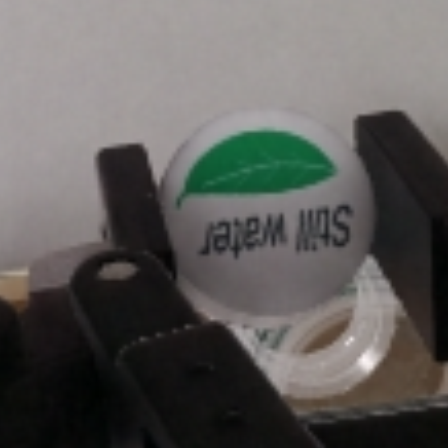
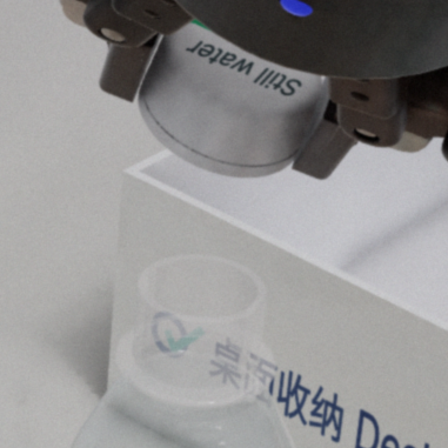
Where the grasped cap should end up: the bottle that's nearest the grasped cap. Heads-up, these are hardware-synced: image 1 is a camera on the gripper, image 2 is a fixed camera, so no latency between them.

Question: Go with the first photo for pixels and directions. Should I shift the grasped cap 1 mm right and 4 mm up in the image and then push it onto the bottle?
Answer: No. That move goes the wrong way. Tilt the grasped cap's upper end 15° left and 6° up in the image, pivoting on its bottom. Move the grasped cap 1 mm right and 4 mm down in the image. Then push it straight on.
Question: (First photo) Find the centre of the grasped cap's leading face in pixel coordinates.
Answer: [256, 224]
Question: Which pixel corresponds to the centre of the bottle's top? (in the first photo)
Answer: [294, 294]
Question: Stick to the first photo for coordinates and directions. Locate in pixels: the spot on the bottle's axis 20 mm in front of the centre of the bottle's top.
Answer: [277, 271]
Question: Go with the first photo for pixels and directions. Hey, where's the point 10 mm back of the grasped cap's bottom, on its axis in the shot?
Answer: [263, 214]
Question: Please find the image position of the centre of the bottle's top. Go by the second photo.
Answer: [202, 287]
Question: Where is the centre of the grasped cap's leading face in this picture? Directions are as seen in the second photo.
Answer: [219, 120]
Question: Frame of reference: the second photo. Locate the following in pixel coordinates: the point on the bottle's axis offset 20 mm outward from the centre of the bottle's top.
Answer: [210, 199]
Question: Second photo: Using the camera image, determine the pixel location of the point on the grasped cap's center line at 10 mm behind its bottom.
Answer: [235, 81]
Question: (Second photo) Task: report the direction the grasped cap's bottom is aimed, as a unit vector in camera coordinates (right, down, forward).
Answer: [-0.34, 0.68, 0.65]
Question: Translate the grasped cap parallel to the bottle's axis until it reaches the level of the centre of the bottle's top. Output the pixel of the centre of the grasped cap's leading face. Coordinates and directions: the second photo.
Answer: [204, 275]
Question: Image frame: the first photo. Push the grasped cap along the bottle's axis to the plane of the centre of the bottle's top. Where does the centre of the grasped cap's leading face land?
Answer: [288, 271]
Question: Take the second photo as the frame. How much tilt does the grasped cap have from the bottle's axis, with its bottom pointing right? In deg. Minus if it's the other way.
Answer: -13
